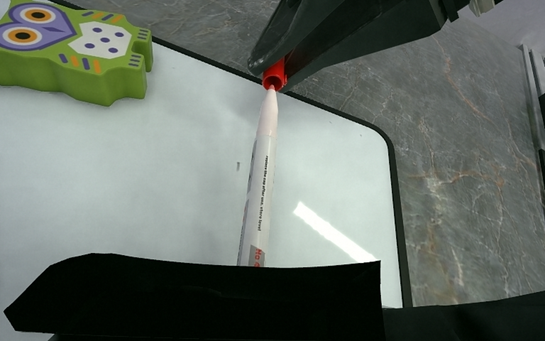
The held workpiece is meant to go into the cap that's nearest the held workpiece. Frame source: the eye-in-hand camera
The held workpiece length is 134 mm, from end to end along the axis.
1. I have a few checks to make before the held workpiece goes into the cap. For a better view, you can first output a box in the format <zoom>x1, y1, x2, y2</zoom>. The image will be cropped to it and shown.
<zoom>220, 50, 320, 150</zoom>
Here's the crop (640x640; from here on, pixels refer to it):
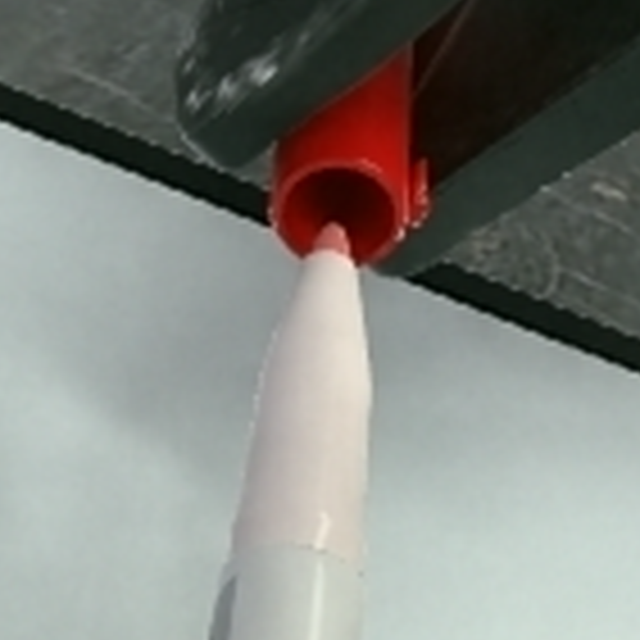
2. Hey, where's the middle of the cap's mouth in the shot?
(338, 216)
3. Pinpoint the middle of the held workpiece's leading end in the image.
(333, 229)
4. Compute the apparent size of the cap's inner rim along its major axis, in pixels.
114 px
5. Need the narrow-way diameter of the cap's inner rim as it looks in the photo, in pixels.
95 px
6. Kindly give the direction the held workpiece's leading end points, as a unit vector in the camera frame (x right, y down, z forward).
[0.08, -0.89, 0.46]
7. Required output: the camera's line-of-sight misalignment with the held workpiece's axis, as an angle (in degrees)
45 degrees
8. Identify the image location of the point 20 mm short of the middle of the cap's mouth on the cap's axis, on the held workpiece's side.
(331, 398)
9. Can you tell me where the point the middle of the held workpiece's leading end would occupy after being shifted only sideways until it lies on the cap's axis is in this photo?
(338, 229)
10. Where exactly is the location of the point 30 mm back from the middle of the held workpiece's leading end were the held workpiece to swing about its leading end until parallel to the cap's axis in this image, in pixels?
(320, 520)
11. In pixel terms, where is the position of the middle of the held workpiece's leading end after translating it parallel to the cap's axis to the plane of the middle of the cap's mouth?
(334, 215)
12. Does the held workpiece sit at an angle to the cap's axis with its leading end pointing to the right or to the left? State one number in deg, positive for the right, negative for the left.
3
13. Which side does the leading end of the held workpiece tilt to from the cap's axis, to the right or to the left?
right
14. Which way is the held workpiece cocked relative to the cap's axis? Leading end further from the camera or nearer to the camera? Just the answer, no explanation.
nearer
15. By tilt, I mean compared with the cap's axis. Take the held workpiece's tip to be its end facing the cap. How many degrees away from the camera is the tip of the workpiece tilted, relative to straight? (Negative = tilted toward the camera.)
-7°
